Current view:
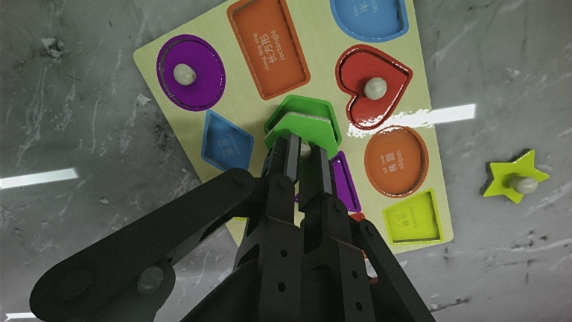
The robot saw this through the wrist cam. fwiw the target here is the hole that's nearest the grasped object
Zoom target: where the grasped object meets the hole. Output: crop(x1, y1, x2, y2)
crop(230, 70, 350, 190)
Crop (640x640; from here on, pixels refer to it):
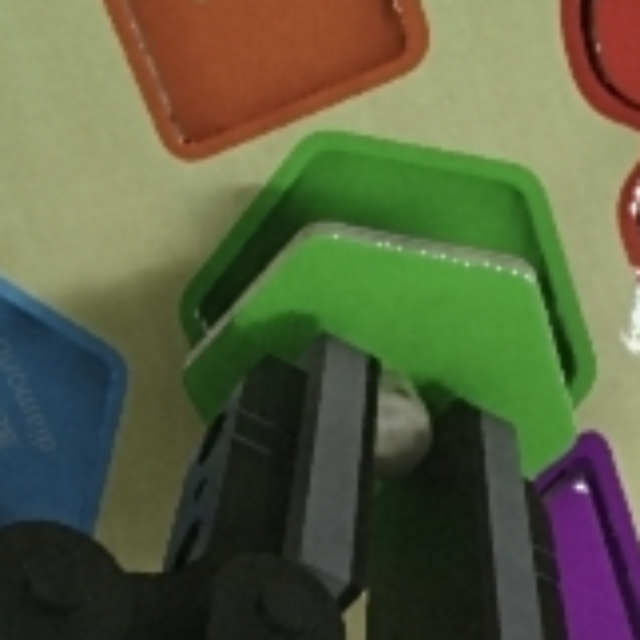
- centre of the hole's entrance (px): (386, 341)
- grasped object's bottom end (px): (382, 392)
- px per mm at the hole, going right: 7.3
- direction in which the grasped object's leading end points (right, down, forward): [0.06, -0.66, 0.75]
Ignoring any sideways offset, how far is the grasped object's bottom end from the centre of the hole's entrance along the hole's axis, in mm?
Unclear from nearly end-on: roughly 6 to 22 mm. A side view would settle it.
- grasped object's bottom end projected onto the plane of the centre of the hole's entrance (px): (382, 367)
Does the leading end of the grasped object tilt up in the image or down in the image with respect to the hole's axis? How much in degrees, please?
21.9° up
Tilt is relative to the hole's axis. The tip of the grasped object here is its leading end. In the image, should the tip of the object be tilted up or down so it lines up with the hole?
down
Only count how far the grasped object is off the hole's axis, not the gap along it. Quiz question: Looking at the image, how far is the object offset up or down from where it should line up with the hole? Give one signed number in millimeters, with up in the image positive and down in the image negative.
-3.6 mm
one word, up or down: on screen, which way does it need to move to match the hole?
up
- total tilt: 21.9°
